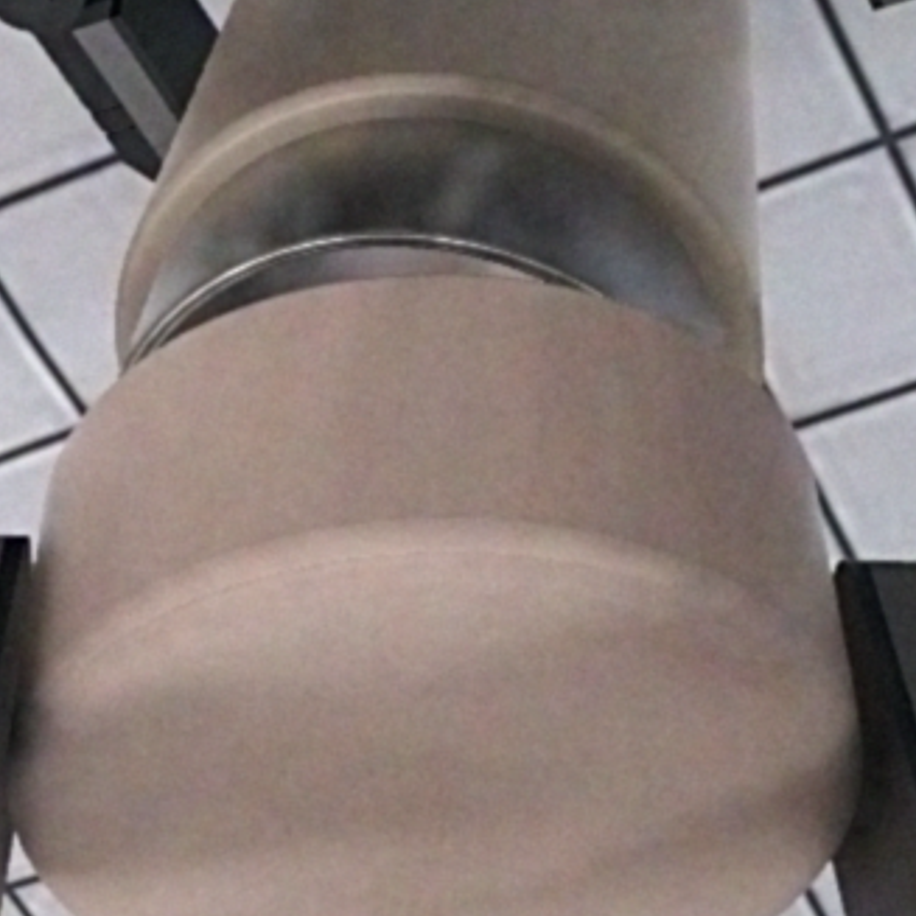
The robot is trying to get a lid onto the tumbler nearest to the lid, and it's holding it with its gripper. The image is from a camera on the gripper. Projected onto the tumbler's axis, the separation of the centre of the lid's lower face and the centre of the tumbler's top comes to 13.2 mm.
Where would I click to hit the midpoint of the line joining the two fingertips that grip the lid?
[433, 645]

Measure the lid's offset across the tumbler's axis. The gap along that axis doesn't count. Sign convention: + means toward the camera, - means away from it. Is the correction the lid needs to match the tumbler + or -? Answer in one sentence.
The correction is -.

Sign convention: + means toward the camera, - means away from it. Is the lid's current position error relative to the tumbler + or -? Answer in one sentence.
The error is +.

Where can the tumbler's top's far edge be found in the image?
[369, 733]

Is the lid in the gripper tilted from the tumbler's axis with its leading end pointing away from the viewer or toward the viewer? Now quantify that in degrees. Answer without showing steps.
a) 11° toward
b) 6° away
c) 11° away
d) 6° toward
a

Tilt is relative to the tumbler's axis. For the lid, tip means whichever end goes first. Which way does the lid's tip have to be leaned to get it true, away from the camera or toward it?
Away

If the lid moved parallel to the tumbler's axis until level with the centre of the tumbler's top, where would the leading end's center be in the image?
[448, 442]

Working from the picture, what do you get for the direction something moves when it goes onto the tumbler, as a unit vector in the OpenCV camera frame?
[0.09, -0.45, 0.89]

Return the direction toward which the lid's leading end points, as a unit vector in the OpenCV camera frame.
[-0.03, -0.63, 0.78]

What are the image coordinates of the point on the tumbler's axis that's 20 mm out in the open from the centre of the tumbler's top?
[381, 656]

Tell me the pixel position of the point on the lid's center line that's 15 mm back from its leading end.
[434, 697]

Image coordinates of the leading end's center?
[432, 540]

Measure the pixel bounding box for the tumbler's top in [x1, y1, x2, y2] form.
[98, 231, 727, 737]

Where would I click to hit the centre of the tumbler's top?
[410, 499]

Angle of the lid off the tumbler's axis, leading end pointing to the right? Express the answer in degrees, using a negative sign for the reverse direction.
-9

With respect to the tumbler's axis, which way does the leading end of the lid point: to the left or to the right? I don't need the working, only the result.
left

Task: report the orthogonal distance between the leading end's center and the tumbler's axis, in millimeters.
7.4
